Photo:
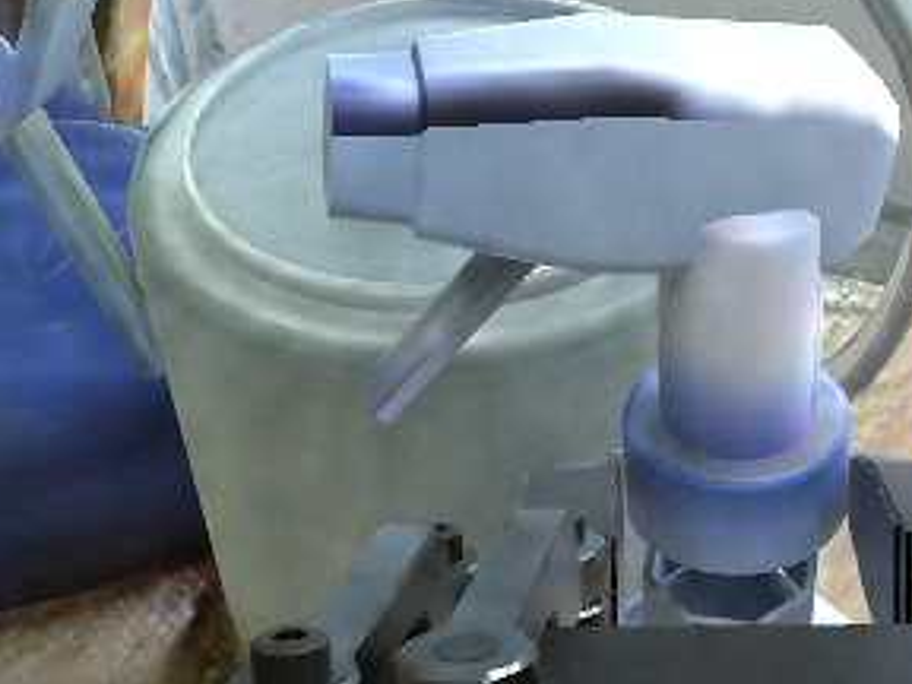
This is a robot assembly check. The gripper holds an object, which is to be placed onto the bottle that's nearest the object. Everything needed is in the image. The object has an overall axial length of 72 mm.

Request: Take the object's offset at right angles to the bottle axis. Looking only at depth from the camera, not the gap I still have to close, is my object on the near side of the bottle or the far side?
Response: It's on the far side.

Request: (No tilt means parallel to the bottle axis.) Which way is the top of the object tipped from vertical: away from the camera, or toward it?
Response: away

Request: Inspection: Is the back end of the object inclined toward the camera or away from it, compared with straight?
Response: The back end is inclined 5° away from the camera.

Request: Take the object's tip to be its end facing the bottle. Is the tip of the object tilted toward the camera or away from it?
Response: toward
